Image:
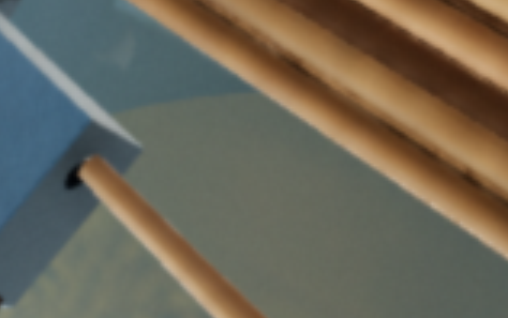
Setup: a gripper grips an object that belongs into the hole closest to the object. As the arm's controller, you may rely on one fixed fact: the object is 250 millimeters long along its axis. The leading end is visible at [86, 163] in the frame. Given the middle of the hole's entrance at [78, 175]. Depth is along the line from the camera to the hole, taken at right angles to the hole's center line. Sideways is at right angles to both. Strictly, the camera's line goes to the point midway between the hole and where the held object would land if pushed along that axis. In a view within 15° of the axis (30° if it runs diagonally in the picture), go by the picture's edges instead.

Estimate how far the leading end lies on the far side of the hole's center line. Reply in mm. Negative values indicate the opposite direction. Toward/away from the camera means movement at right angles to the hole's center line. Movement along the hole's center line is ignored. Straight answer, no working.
-4.3

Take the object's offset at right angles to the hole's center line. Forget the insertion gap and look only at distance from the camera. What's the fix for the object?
Move it away from the camera.

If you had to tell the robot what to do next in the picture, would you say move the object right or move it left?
I'd say move it left.

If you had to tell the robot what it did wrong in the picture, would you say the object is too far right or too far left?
I'd say it's too far right.

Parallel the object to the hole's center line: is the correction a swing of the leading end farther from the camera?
yes

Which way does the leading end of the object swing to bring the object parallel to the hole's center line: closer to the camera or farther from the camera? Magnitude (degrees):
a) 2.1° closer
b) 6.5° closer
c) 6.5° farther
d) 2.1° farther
c

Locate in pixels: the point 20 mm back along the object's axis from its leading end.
[164, 242]

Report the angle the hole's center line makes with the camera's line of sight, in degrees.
61.5

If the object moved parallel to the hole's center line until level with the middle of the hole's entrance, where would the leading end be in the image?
[80, 157]

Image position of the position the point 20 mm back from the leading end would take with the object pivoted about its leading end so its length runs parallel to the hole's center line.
[161, 238]
